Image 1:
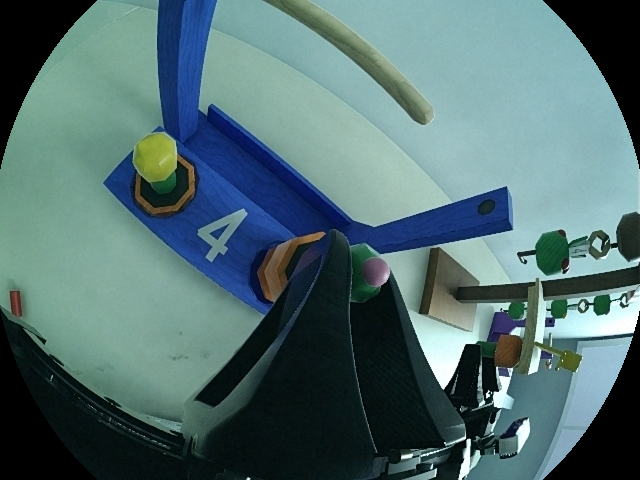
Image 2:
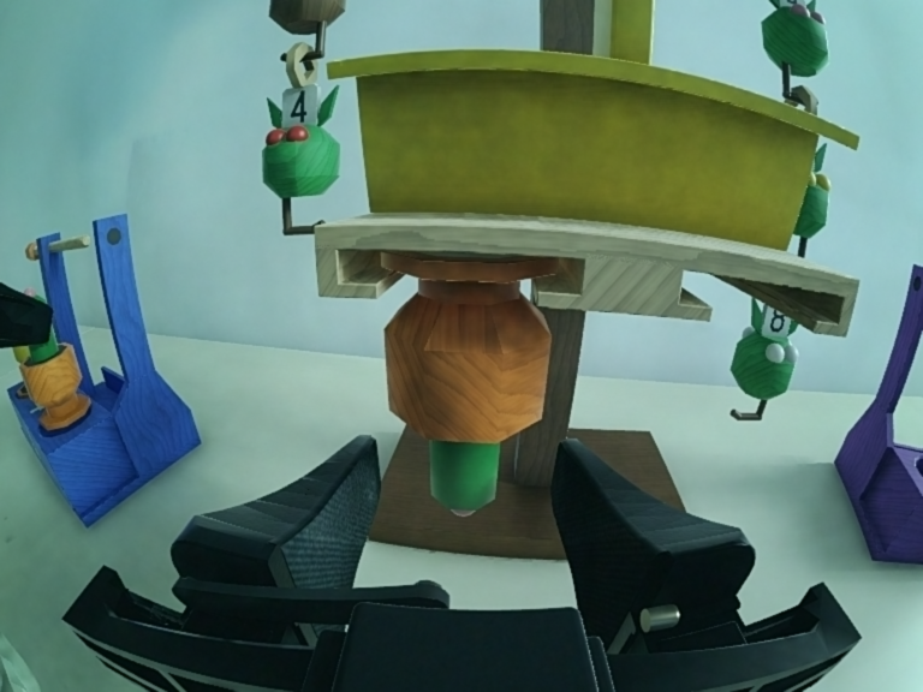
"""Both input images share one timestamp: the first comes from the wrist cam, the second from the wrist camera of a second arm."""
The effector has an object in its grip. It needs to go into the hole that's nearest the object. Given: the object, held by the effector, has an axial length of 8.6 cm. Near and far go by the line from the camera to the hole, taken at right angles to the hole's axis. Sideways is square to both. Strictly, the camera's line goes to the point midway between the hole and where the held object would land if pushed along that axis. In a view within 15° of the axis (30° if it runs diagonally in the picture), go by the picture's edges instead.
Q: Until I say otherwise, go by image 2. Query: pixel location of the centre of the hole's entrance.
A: (64, 418)

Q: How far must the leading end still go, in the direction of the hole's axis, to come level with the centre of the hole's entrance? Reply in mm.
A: 3.2 mm

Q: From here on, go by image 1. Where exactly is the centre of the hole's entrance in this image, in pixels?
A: (283, 276)

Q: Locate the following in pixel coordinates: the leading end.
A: (289, 276)

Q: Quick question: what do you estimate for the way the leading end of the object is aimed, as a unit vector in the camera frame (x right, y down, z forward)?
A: [-0.47, 0.16, 0.87]

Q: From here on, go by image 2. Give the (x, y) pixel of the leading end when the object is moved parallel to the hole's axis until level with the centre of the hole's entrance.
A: (67, 417)

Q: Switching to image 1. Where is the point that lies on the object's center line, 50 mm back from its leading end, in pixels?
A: (328, 274)

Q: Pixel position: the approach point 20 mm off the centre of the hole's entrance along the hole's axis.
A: (294, 276)

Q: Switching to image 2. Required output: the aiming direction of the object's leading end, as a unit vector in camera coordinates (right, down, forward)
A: [-0.02, 0.92, 0.38]

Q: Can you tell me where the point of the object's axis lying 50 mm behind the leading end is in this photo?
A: (41, 343)

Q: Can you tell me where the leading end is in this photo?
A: (65, 413)

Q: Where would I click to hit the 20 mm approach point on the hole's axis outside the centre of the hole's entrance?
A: (54, 391)

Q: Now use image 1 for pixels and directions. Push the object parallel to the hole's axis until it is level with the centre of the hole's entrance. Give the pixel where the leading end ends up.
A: (287, 276)

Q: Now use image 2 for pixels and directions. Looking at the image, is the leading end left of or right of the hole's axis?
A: Right

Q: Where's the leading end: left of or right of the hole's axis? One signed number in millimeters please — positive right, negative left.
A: 2.2

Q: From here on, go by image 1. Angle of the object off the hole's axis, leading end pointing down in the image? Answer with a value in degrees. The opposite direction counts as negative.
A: 0

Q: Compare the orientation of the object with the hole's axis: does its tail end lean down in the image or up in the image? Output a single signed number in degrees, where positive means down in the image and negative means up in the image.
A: 0

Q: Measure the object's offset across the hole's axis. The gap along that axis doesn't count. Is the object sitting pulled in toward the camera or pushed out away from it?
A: Pushed out away from the camera, 2.9 mm.
